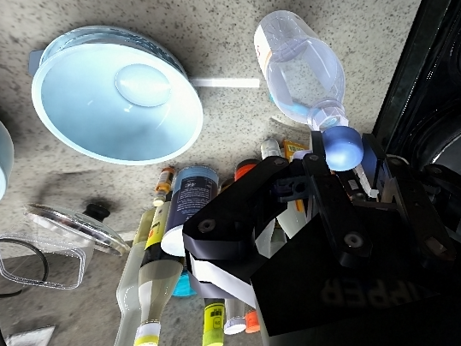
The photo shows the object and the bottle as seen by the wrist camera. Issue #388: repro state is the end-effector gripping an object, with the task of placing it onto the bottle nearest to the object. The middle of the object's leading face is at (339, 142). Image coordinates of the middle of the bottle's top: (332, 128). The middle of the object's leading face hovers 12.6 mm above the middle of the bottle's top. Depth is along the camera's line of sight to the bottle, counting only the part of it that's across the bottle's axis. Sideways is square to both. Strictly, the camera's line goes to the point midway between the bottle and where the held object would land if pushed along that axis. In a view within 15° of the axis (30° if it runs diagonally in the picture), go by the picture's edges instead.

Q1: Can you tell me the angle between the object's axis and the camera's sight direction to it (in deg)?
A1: 44 degrees
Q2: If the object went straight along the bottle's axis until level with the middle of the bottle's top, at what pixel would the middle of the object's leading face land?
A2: (333, 131)
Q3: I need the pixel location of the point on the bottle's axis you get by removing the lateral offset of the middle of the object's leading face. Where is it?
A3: (338, 139)
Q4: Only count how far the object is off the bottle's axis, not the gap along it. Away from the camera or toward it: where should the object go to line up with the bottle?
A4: Toward it
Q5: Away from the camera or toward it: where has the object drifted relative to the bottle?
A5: Away from it
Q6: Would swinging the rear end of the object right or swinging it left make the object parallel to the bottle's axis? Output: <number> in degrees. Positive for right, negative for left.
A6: 14
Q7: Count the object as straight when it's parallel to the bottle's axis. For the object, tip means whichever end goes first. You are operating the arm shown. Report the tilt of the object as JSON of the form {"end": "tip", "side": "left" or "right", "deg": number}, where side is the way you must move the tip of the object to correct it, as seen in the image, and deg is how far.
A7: {"end": "tip", "side": "left", "deg": 14}
